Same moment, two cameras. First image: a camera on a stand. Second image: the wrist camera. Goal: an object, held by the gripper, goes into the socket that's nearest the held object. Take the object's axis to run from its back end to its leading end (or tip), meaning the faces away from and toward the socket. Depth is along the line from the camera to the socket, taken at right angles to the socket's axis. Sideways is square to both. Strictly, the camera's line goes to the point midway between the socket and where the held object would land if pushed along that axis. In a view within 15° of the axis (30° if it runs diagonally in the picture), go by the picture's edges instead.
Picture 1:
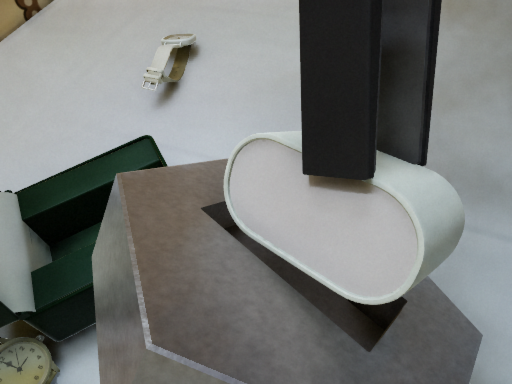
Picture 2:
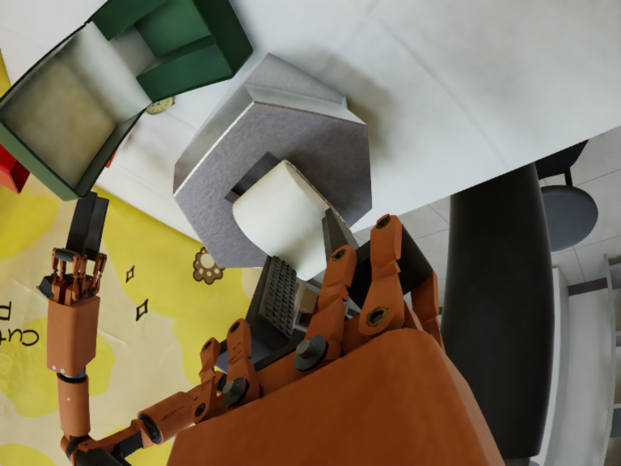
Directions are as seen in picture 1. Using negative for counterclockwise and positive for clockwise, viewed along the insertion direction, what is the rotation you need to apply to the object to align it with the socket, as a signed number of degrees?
-5°
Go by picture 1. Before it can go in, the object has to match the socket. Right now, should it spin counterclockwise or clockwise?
counterclockwise
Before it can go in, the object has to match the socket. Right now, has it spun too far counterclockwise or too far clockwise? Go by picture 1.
clockwise
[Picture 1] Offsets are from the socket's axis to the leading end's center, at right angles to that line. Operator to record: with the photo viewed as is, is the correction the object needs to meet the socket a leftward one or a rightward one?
Leftward
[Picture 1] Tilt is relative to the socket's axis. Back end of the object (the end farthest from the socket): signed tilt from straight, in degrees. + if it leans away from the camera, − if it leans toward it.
2°
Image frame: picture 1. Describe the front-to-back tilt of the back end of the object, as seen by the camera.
Leaning away from the camera
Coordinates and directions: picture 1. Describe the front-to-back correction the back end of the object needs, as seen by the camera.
Leaning toward the camera
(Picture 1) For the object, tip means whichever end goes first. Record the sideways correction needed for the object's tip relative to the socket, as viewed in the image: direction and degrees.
Left, 11°
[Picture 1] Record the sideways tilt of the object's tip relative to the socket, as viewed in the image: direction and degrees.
Right, 11°
